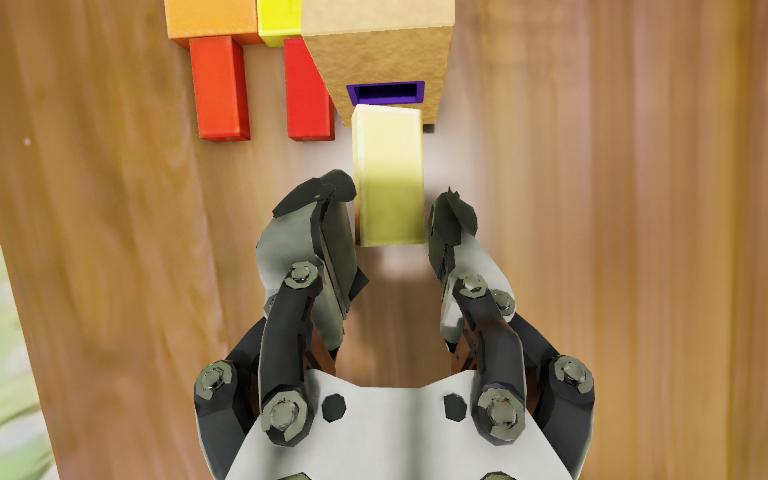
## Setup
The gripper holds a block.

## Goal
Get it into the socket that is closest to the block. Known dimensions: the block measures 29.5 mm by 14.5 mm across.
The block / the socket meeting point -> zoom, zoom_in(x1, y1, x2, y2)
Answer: zoom_in(200, 0, 530, 330)
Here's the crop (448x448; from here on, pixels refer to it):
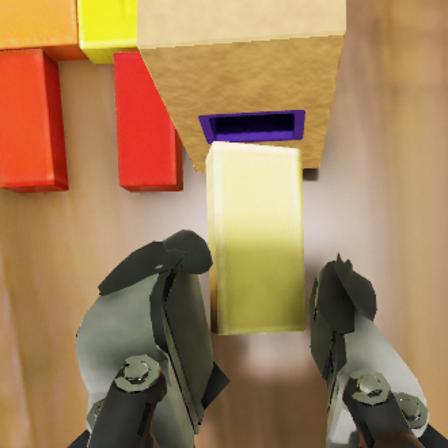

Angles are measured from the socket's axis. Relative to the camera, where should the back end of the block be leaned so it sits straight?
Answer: Toward the camera

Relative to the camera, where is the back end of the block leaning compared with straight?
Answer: Away from the camera

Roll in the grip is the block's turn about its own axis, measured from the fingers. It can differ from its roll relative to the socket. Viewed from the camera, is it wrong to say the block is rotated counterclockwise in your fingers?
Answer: Yes

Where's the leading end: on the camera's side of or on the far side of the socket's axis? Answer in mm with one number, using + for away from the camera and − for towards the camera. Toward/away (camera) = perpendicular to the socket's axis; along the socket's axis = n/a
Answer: -12.4

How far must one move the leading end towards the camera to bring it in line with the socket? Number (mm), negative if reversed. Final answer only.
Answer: -12.4

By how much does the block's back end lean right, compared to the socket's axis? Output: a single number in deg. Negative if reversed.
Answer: 1

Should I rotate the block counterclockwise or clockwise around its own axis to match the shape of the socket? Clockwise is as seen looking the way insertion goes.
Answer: Counterclockwise

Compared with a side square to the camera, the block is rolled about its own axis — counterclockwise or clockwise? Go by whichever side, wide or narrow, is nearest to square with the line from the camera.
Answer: Clockwise
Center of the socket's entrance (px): x=252, y=128
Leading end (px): x=252, y=153
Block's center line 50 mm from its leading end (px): x=256, y=303
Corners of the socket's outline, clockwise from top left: x=208, y=117, x=295, y=113, x=294, y=137, x=215, y=141
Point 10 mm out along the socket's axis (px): x=253, y=154
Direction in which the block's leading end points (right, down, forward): [-0.03, -1.00, -0.03]
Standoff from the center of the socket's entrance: 16.2 mm
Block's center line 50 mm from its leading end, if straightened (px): x=252, y=302
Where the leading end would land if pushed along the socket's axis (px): x=252, y=106
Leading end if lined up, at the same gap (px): x=253, y=170
